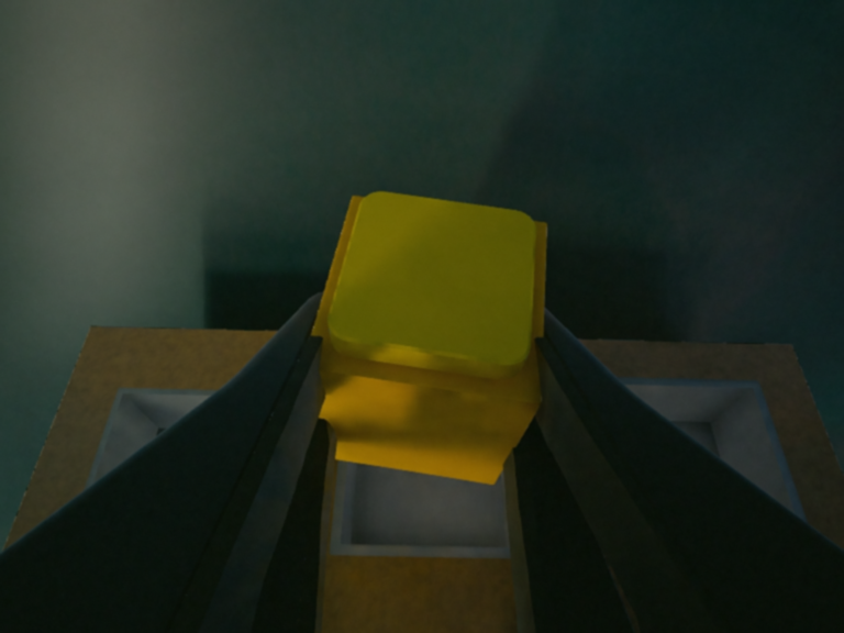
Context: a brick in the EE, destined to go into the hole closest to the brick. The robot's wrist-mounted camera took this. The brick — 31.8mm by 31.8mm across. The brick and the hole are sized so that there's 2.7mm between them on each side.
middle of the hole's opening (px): (432, 456)
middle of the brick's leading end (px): (423, 395)
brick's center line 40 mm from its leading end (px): (436, 281)
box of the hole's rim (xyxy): [340, 377, 523, 547]
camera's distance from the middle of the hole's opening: 12.6 cm
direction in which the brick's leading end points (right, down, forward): [-0.05, 0.53, 0.85]
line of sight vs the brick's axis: 24°
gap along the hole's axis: 15 mm
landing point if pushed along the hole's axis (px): (421, 423)
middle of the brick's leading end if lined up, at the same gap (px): (435, 431)
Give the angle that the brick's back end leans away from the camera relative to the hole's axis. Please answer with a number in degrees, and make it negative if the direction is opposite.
0
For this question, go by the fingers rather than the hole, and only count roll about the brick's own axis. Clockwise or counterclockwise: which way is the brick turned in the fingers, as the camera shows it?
clockwise
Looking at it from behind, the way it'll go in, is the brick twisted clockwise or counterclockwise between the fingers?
clockwise
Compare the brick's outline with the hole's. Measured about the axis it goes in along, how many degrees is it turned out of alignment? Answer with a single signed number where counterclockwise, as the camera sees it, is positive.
-8 degrees
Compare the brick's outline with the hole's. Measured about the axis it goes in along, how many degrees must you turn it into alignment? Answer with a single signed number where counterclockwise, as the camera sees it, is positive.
+8 degrees
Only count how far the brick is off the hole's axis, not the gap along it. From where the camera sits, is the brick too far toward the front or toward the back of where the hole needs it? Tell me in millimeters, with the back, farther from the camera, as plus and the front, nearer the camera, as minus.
+7 mm
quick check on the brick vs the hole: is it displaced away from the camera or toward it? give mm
away from the camera, 7 mm
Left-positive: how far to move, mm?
-3 mm
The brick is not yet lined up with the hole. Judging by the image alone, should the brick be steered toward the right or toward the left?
Toward the right
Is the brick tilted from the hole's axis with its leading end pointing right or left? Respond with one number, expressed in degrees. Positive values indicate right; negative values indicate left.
-1
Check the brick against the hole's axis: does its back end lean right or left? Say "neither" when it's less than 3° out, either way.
neither
